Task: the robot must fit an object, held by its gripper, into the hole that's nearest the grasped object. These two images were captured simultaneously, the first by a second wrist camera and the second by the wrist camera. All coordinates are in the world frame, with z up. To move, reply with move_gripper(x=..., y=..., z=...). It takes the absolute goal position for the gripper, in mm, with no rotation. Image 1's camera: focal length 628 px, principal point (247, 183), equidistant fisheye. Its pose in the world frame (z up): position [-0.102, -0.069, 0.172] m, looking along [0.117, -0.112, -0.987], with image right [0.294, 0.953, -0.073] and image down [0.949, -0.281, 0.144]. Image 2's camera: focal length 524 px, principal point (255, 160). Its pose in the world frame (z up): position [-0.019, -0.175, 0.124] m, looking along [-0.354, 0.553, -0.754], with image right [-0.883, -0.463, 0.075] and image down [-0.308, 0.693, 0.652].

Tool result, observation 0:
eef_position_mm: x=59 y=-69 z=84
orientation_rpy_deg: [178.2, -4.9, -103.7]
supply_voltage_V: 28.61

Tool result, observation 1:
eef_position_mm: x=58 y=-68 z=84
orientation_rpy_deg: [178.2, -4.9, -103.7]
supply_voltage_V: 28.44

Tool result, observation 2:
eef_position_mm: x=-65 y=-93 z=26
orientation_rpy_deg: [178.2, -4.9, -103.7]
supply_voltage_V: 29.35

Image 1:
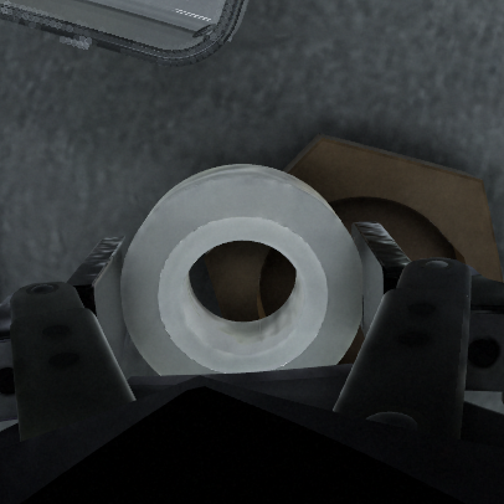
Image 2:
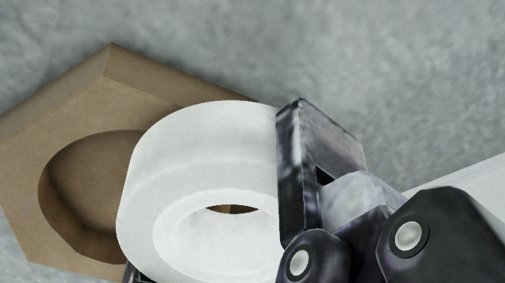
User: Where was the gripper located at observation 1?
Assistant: x=58 y=-68 z=84
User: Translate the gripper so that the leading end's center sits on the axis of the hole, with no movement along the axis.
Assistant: move_gripper(x=-47, y=-67, z=26)
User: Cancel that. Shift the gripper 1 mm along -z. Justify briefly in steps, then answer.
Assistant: Now at x=-65 y=-93 z=26
Move by x=0 y=0 z=-1
x: -65 + 0 = -65
y: -93 + 0 = -93
z: 26 - 1 = 25
Answer: move_gripper(x=-65, y=-93, z=25)
